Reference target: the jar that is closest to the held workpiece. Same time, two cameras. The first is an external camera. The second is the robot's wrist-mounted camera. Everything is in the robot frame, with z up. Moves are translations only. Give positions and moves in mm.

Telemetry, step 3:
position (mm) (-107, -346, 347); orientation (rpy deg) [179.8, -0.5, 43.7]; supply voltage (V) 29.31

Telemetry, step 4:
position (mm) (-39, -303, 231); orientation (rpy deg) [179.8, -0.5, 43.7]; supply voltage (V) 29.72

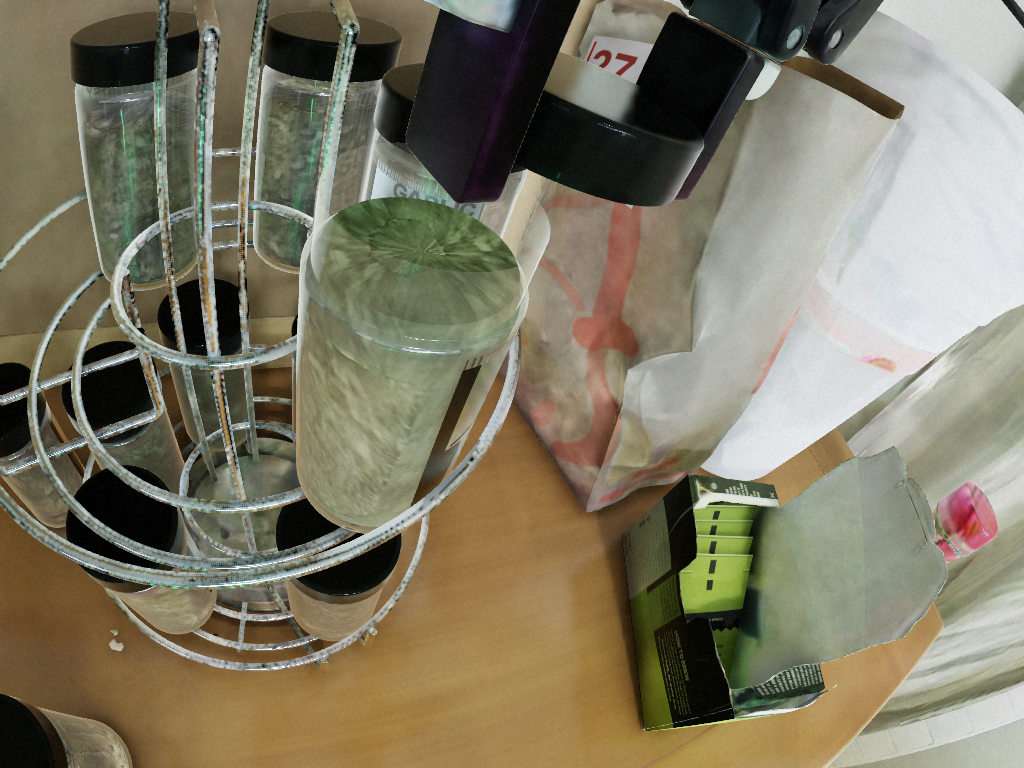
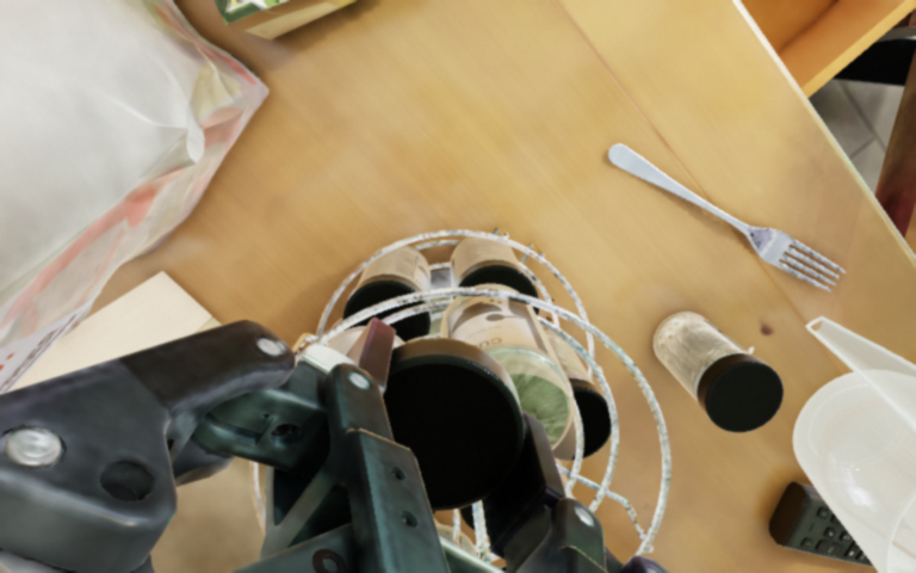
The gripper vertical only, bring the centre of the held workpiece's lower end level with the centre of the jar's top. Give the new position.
(-39, -303, 209)
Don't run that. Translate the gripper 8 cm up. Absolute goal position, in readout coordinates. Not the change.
(-39, -303, 311)
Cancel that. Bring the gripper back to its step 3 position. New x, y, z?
(-107, -346, 347)
